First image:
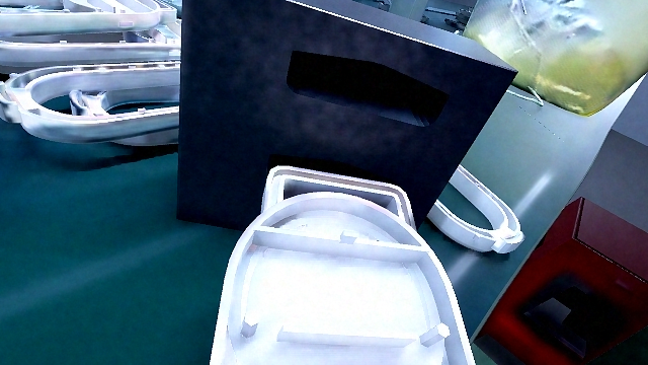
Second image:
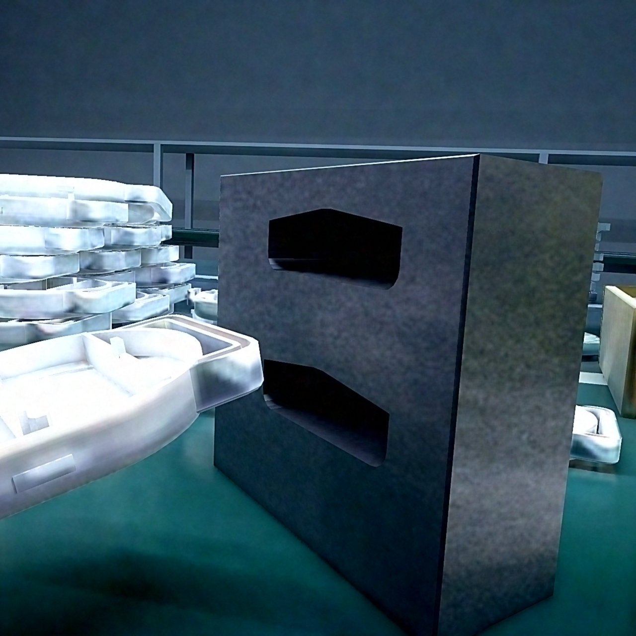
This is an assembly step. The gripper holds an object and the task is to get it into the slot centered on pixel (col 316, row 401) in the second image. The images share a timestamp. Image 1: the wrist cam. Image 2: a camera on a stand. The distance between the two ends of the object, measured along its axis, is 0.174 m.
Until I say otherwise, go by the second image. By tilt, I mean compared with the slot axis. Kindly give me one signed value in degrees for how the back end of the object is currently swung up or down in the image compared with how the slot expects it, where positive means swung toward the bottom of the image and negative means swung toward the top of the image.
+12°
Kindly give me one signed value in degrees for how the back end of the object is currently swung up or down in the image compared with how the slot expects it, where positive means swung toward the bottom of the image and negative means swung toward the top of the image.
+12°
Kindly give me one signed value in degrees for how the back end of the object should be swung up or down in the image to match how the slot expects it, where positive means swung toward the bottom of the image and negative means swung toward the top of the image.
-12°
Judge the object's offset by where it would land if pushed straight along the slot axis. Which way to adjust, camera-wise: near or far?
Near.
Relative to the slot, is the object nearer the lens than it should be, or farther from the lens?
Farther
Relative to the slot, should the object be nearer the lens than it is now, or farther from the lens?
Nearer
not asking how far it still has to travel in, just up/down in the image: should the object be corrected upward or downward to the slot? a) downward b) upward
a
